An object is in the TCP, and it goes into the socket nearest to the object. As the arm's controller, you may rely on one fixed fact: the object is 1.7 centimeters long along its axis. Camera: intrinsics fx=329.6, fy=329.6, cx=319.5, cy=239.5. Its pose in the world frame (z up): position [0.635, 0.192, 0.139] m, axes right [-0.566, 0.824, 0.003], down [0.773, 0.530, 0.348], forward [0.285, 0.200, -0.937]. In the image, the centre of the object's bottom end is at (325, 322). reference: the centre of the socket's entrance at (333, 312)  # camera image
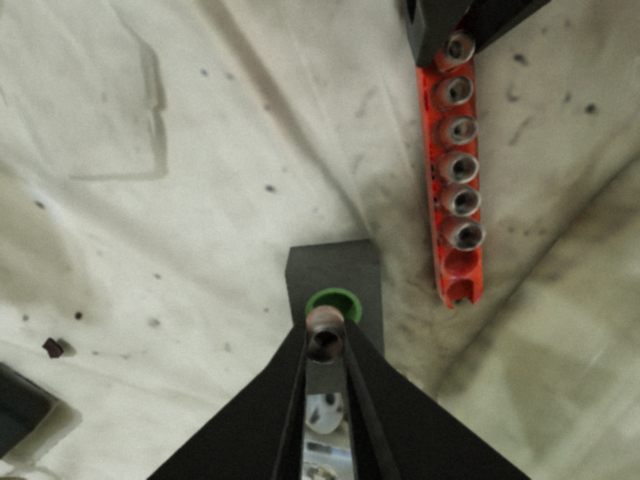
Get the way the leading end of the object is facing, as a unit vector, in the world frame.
[0.15, 0.10, -0.98]

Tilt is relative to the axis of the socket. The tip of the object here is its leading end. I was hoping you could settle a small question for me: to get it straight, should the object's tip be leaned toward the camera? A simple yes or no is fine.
Yes

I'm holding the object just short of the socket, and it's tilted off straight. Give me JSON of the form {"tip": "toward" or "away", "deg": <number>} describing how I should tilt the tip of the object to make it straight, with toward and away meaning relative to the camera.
{"tip": "toward", "deg": 10}

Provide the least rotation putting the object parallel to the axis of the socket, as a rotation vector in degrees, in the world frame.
[-6, 9, 0]

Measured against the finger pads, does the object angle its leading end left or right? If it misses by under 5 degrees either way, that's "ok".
ok

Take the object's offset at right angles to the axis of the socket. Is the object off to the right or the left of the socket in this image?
The left

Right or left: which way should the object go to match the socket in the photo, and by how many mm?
Right, 3.3 mm

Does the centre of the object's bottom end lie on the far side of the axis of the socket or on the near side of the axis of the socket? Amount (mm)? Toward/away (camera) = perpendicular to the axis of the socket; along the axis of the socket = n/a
near side, 2.3 mm

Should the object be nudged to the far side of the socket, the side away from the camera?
Yes
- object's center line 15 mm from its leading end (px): (326, 342)
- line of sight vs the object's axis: 24 degrees
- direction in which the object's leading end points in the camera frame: [-0.01, -0.17, 0.98]
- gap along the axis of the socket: 10.3 mm
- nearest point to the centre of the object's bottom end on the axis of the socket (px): (334, 327)
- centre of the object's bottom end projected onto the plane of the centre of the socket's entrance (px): (324, 307)
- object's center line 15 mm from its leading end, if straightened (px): (326, 350)
